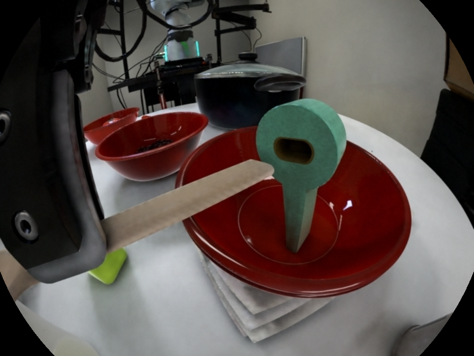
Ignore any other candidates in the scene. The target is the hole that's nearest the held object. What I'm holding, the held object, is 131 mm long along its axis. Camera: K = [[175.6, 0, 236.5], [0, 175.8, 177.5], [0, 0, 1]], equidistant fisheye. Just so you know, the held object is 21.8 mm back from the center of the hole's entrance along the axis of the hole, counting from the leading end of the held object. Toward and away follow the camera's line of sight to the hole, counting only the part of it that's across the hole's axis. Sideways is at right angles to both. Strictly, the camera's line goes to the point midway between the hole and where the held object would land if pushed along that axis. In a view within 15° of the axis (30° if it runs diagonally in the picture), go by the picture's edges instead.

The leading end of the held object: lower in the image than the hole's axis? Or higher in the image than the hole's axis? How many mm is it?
3 mm higher
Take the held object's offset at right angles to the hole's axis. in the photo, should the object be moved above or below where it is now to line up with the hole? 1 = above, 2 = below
2
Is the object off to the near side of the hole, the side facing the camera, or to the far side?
far
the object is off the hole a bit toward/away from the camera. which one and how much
away, 1 mm
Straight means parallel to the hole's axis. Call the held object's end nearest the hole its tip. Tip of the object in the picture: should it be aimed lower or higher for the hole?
higher
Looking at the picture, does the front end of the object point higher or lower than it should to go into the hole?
lower
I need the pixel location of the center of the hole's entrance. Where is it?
(292, 150)
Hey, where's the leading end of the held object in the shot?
(261, 166)
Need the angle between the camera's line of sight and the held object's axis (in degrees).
45
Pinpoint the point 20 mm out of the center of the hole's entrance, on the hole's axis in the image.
(270, 168)
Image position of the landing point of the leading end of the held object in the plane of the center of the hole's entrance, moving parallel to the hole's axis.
(287, 147)
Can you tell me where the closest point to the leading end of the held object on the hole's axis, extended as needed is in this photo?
(268, 171)
